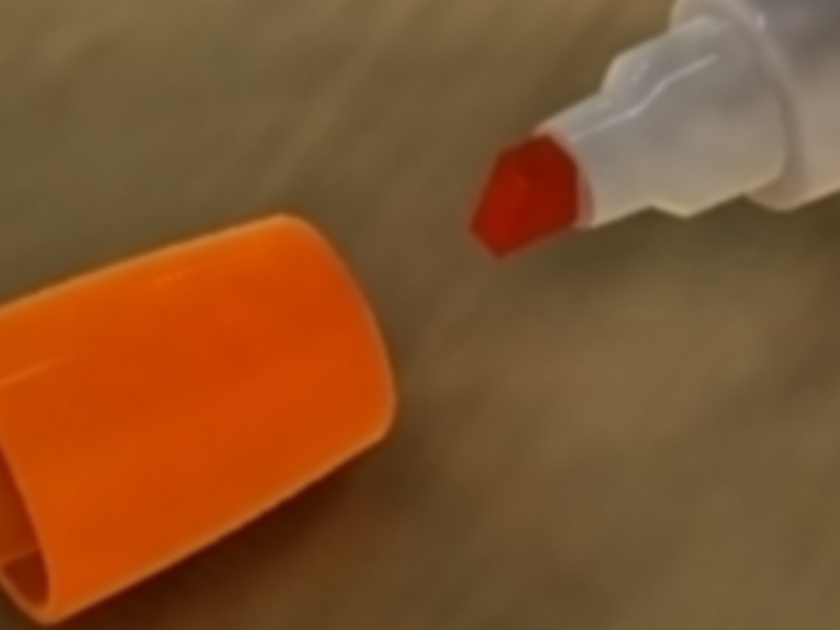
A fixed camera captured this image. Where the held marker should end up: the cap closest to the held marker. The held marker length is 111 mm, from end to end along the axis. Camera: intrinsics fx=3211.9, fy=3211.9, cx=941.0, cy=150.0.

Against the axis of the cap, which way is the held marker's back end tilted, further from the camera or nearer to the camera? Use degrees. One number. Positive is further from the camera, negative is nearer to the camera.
-1

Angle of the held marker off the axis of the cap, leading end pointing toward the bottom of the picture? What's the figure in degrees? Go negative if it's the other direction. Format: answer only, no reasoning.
0

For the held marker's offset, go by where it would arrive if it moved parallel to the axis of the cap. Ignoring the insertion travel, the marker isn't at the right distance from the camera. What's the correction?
Move it farther from the camera.

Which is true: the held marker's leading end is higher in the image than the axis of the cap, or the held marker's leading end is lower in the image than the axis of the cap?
higher

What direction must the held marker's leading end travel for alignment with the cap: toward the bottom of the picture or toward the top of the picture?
down

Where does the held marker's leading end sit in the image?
[481, 225]

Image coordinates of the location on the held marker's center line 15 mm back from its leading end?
[681, 135]

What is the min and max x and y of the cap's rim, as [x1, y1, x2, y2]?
[280, 229, 387, 421]

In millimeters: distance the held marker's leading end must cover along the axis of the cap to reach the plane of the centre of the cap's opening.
10.6 mm

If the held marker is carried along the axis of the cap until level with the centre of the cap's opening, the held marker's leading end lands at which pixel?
[331, 292]

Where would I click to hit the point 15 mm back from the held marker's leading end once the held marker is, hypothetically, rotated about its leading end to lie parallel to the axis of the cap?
[681, 137]
